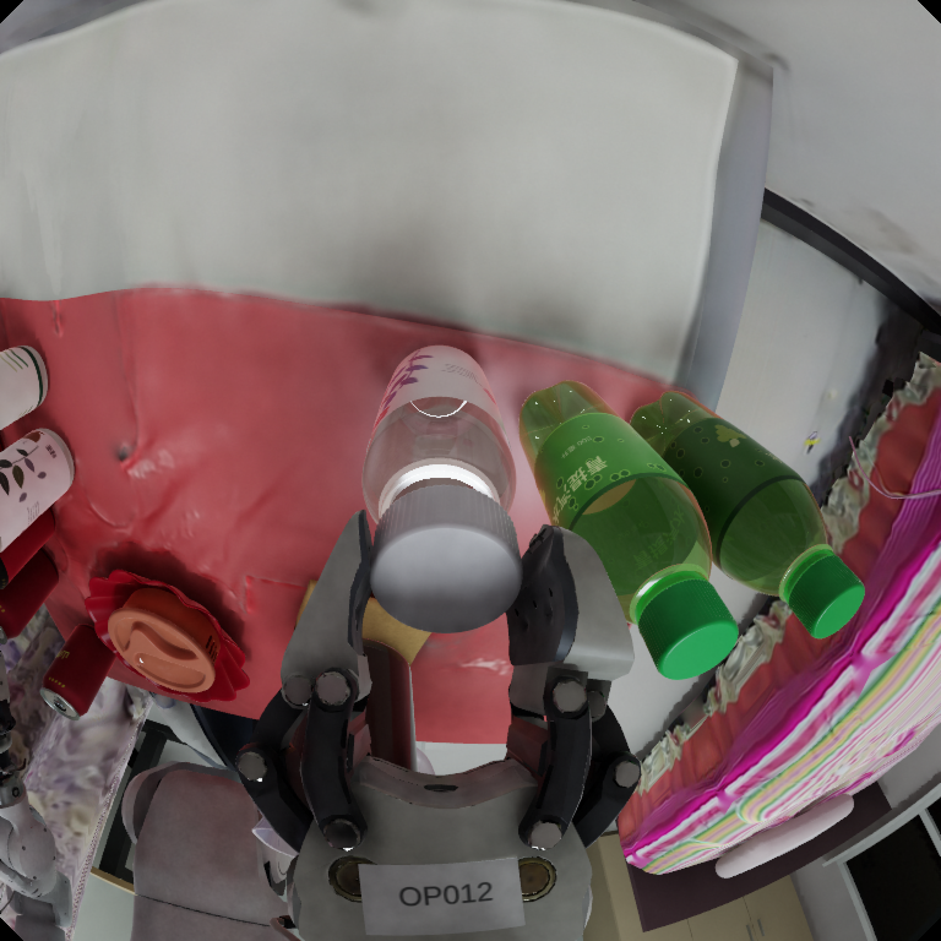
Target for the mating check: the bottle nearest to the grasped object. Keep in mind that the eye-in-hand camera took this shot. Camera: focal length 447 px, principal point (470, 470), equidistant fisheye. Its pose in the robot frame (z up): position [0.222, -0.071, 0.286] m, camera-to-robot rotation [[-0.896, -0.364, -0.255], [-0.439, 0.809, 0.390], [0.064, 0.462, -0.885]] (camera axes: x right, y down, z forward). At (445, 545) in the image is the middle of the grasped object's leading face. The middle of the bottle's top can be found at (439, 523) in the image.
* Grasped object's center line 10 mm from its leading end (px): (445, 567)
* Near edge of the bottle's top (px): (438, 469)
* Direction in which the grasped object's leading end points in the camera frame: [-0.05, -0.48, 0.87]
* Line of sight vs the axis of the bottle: 34°
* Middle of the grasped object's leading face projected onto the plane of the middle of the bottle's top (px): (444, 506)

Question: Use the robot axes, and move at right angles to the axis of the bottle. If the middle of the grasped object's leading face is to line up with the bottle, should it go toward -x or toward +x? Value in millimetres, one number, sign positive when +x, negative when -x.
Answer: -1.3

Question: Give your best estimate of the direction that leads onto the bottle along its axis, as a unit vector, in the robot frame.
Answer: [0.00, 0.00, -1.00]

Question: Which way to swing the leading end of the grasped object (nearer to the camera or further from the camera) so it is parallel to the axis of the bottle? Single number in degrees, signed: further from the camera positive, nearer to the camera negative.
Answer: 1

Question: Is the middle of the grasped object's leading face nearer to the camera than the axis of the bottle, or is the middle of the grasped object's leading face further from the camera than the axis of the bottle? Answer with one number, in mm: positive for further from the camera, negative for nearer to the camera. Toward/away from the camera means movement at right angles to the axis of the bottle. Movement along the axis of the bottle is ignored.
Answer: -6.9

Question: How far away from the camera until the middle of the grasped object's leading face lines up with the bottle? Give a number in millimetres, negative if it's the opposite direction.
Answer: 6.9

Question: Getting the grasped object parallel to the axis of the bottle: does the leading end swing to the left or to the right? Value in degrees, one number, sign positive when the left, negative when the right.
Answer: 1

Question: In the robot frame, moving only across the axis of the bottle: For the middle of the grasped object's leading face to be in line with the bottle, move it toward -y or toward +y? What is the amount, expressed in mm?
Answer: 7.0 mm +y
